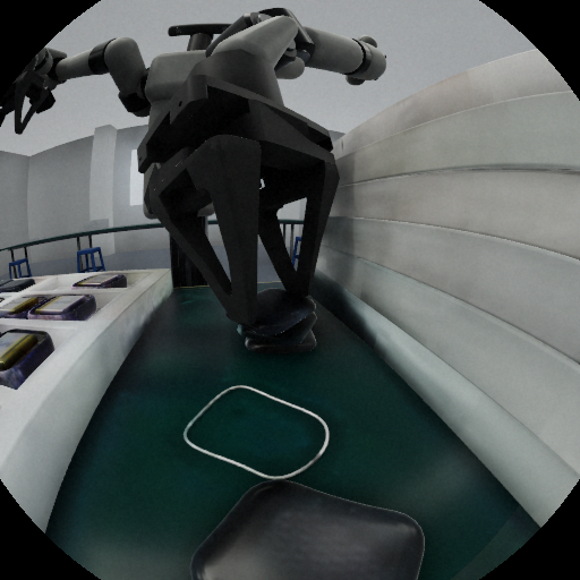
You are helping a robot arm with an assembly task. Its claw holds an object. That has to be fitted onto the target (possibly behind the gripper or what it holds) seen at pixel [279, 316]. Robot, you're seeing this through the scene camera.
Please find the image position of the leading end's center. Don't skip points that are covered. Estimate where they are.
[271, 309]

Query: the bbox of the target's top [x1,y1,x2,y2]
[234, 300, 317, 339]

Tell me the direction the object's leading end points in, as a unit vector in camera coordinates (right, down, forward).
[-0.04, 0.92, 0.38]

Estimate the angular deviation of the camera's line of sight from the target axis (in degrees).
66°

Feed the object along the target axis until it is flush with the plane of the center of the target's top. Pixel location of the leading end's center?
[271, 319]

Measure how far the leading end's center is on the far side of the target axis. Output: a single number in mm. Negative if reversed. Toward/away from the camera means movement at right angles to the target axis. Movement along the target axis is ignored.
-4.4

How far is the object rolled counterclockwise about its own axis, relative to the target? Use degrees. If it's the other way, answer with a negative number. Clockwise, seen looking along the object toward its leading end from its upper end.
-15

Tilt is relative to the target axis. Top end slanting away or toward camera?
toward

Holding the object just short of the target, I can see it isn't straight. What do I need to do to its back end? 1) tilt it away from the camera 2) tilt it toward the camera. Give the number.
1
